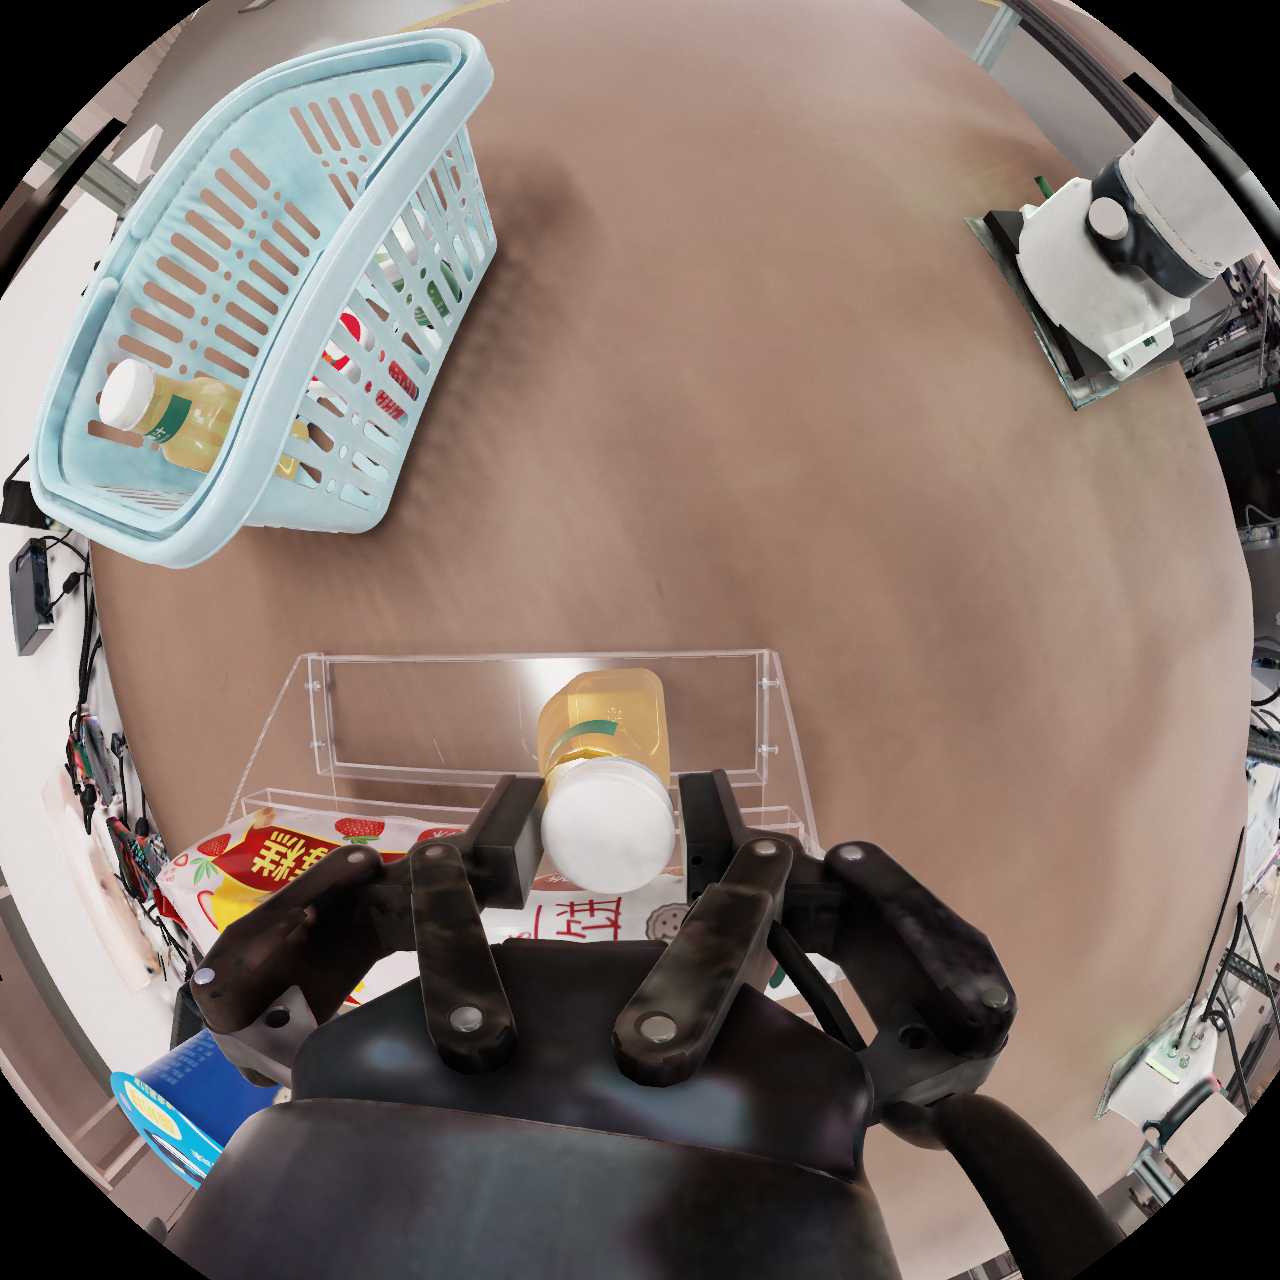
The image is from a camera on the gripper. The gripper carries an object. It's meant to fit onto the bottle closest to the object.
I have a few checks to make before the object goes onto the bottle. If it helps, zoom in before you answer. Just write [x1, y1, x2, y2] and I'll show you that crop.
[390, 610, 700, 920]
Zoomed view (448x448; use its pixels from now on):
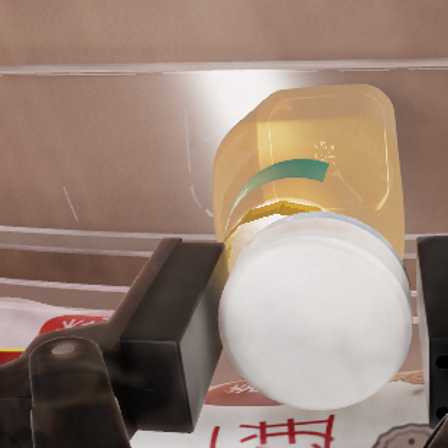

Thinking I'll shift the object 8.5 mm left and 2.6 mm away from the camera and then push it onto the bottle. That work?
Yes. It's already straight, so go ahead.
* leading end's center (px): [319, 297]
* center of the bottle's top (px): [283, 284]
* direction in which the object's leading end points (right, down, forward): [0.02, -0.05, 1.00]

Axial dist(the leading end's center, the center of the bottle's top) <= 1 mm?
no
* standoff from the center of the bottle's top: 8.4 mm
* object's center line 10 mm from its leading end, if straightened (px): [316, 315]
